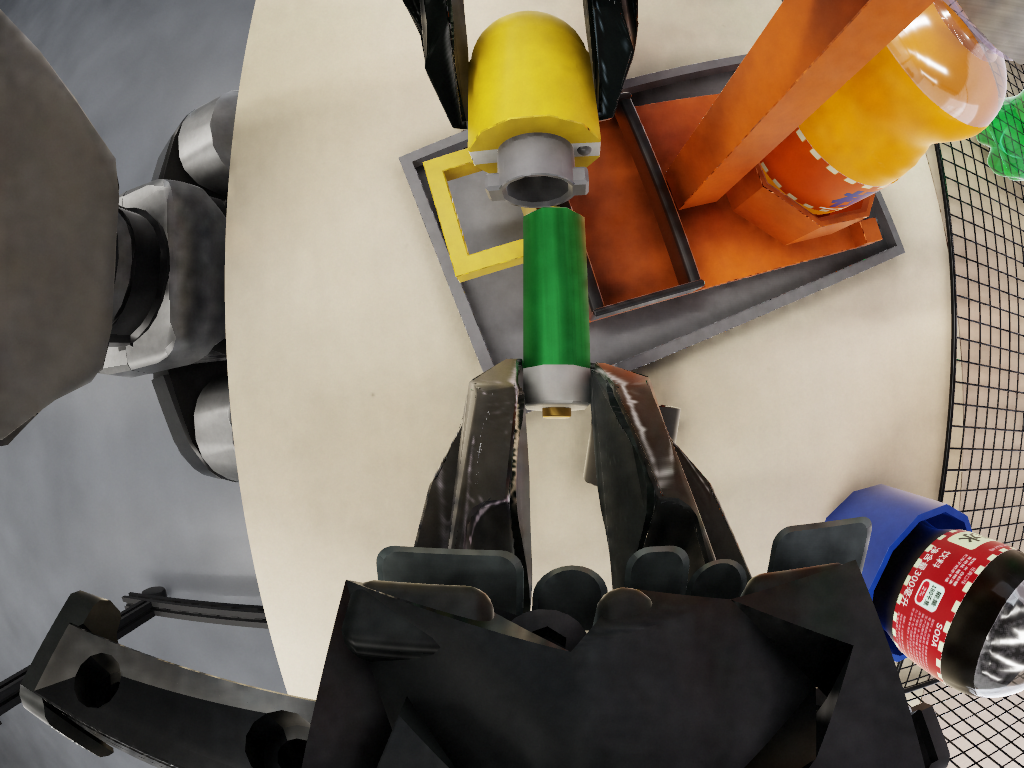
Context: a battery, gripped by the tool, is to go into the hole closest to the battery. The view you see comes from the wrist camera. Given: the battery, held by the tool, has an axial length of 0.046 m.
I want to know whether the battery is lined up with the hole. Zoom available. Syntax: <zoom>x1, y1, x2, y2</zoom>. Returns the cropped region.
<zoom>360, 120, 720, 480</zoom>
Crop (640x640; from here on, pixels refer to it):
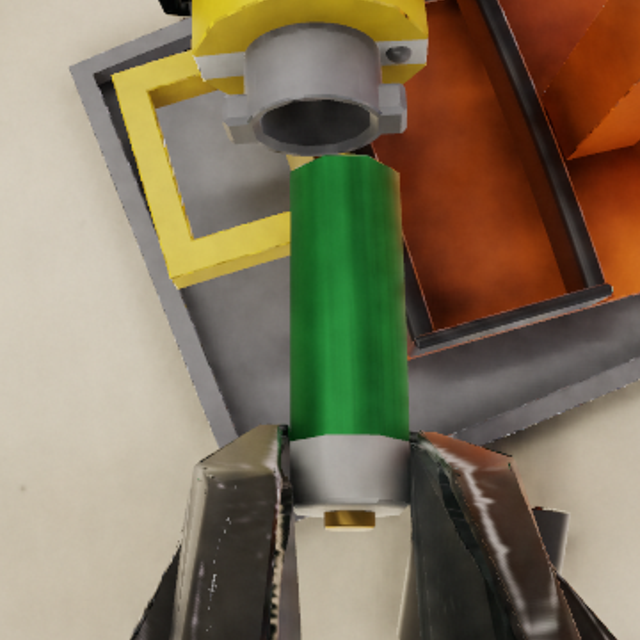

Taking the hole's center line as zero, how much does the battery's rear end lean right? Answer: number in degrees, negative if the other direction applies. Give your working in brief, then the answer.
Leading end at (343, 177)
30 mm back along its center line: (348, 397)
If it were straight, that would be at (355, 401)
The difference has a component of 7.3 px left
At about 8.14 px/mm, that's 7.3 / 8.14 = 0.9 mm
Its rear end leans asin(0.9 / 30) = 2° that way, so its leading end points right
Answer: -2

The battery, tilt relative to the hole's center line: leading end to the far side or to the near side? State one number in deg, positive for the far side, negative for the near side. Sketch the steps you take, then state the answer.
If it were straight, the battery would be seen about 67° from end-on
It's seen about 62° from end-on
Its rear end leans 67 - 62 = 5° to the near side, so its leading end points to the far side
Answer: 5

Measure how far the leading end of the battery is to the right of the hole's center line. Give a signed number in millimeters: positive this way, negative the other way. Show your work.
Leading end at (343, 177), hole at (315, 128)
Gap along the axis ≈ 10.7 mm
Pushed straight in, it lands at (339, 106)
Its miss has a component of 24.8 px right
Scale that way ≈ 7.22 px/mm
Offset = 24.8 / 7.22 = 3.4 mm
Answer: 3.4

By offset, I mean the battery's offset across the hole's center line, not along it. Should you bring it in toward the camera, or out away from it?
Out away from it

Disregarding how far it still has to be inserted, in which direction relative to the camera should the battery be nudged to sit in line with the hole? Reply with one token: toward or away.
away

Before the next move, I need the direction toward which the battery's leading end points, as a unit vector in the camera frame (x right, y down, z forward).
[0.01, -0.99, 0.16]

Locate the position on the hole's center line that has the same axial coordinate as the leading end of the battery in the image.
(319, 196)
